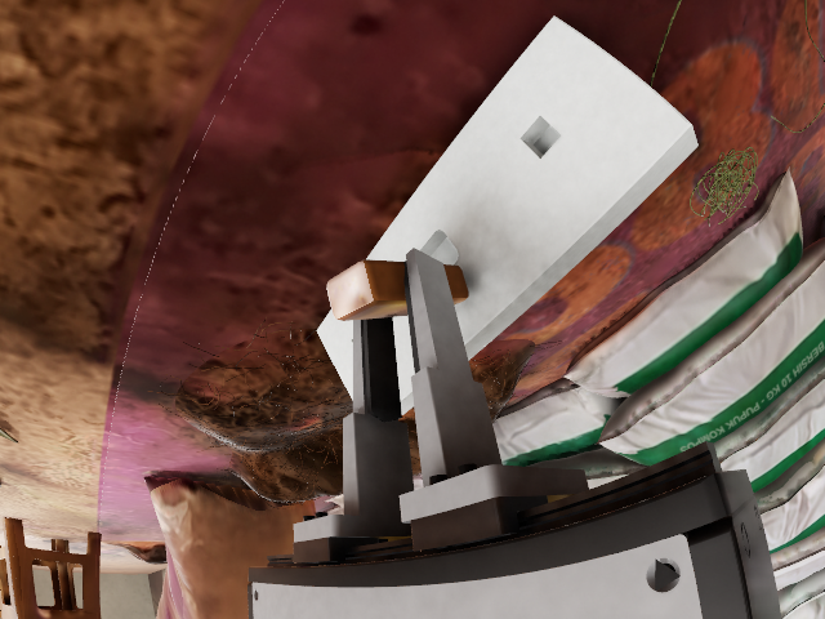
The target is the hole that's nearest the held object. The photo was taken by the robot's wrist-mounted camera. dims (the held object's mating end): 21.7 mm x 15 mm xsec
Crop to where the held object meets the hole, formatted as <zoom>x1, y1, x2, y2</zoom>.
<zoom>270, 190, 520, 440</zoom>
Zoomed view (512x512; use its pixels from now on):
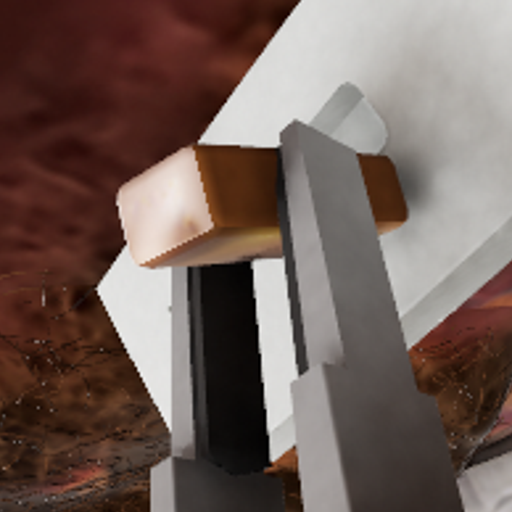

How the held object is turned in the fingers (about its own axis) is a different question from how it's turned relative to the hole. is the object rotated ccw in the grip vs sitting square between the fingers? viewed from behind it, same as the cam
no

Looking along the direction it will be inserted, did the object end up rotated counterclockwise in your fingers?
No

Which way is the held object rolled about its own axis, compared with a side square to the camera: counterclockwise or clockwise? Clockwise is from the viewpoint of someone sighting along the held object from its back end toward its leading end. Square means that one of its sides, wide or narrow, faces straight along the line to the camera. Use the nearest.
counterclockwise

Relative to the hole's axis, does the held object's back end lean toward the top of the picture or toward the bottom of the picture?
up

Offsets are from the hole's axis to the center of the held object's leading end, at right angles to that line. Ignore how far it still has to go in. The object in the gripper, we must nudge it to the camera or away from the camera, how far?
Away from the camera, 8 mm.

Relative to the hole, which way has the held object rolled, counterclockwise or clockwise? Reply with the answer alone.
clockwise

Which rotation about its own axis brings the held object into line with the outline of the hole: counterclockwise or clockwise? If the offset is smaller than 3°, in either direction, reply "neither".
counterclockwise

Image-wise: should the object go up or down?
Up

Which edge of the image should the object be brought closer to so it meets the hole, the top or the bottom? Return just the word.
top

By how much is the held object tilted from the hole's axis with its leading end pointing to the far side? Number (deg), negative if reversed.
2
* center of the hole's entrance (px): (337, 143)
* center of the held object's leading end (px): (364, 204)
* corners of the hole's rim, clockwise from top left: (348, 75), (393, 135), (326, 209), (287, 150)
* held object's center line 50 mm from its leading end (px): (174, 208)
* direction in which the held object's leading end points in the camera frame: [0.65, -0.05, 0.76]
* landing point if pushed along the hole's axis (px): (372, 204)
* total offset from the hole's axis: 15 mm
